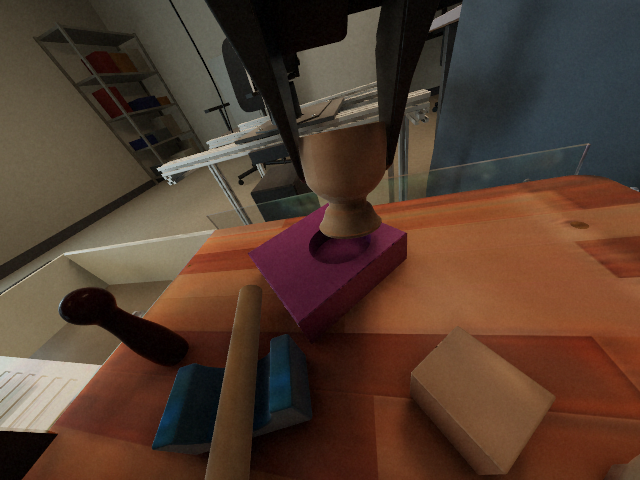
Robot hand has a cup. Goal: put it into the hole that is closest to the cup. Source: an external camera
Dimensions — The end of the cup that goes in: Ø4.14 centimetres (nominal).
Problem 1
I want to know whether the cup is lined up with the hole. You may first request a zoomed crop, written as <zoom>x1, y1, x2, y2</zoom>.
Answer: <zoom>270, 90, 480, 300</zoom>
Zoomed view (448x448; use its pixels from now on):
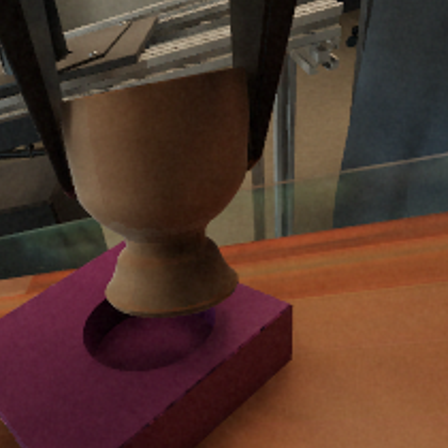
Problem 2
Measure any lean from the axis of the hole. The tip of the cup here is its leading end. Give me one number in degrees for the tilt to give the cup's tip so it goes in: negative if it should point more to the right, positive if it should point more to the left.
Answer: -6°
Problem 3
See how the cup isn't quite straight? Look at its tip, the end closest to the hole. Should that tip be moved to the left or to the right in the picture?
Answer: Right
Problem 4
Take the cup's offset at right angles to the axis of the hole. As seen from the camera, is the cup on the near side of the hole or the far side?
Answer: near
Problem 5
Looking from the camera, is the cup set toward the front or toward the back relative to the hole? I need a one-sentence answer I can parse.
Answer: It is set toward the front.
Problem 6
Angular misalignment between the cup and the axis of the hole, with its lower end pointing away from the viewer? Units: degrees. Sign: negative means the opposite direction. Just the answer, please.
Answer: -12
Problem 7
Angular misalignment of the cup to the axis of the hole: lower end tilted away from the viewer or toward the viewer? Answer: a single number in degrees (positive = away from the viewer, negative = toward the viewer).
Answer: -12
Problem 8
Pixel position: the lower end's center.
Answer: [170, 288]
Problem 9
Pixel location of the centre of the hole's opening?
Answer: [146, 320]
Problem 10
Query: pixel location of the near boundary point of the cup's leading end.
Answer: [181, 317]
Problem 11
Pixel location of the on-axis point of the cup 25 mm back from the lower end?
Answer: [162, 210]
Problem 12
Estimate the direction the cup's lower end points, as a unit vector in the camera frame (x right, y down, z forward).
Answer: [0.17, 0.88, 0.45]
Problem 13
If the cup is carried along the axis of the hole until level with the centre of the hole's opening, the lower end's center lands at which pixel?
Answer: [177, 320]
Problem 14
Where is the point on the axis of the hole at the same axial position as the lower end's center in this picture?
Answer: [138, 289]
